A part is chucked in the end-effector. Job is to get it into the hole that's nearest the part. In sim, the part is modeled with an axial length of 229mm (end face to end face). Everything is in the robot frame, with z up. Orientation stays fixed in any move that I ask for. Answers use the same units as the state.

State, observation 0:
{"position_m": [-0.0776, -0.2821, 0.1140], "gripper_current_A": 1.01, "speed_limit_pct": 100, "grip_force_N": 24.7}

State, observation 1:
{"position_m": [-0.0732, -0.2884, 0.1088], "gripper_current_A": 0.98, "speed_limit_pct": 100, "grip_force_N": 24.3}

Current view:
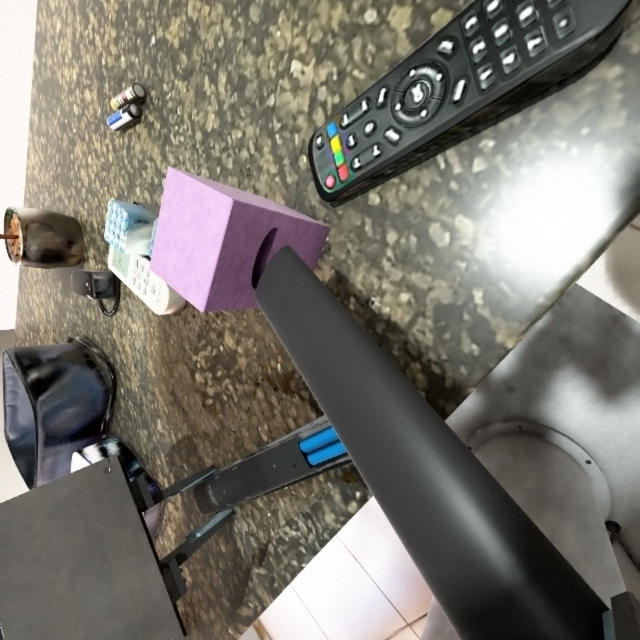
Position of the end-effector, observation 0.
[-0.0776, -0.2821, 0.1140]
